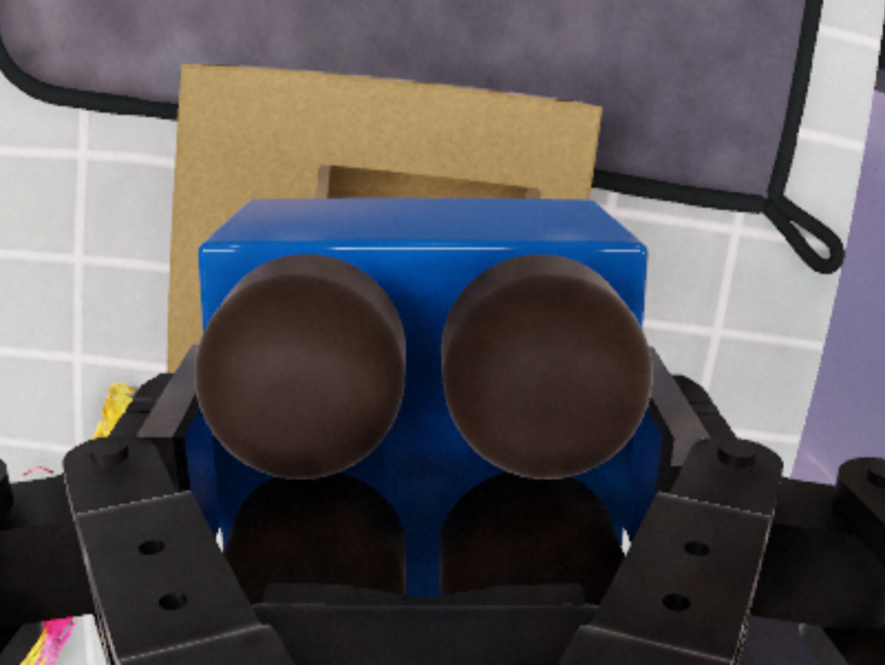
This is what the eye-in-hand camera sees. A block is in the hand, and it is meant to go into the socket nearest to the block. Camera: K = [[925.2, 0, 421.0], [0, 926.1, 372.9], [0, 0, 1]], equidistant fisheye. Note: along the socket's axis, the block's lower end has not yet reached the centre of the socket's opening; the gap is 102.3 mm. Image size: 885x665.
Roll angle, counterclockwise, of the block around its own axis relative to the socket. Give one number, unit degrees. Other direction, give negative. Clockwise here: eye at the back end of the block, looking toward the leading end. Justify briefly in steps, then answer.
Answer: Across its leading end, its midline runs from [253, 365] to [588, 366]
Matched to the socket, that would run from [253, 348] to [586, 383]
So it's rolled about 6° counterclockwise
Answer: +6
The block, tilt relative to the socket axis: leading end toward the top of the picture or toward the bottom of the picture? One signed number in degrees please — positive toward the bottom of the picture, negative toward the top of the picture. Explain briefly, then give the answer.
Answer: Leading end at [421, 365]
50 mm back along its center line: [423, 490]
If it were straight, that would be at [418, 485]
The difference has a component of 4.8 px toward the bottom of the picture
At about 6.84 px/mm, that's 4.8 / 6.84 = 0.7 mm
Its back end leans asin(0.7 / 50) = 1° that way, so its leading end points toward the top of the picture
Answer: -1
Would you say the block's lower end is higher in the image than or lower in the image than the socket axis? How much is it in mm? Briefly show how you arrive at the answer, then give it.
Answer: Leading end at [421, 365], socket at [418, 284]
Gap along the axis ≈ 102.3 mm
Pushed straight in, it lands at [423, 254]
Its miss has a component of 30.3 px toward the top of the picture
Scale that way ≈ 3.37 px/mm
Offset = 30.3 / 3.37 = 9.0 mm
Answer: 9.0 mm higher
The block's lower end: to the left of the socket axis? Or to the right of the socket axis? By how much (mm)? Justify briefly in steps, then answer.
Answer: Leading end at [421, 365], socket at [418, 284]
Gap along the axis ≈ 102.3 mm
Pushed straight in, it lands at [423, 254]
Its miss has a component of 5.6 px right
Scale that way ≈ 3.46 px/mm
Offset = 5.6 / 3.46 = 1.6 mm
Answer: 1.6 mm right
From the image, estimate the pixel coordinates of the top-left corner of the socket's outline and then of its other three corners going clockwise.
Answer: [318, 164], [542, 189], [511, 398], [301, 376]
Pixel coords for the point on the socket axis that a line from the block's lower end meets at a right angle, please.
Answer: [412, 412]
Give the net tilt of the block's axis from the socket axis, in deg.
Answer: 1
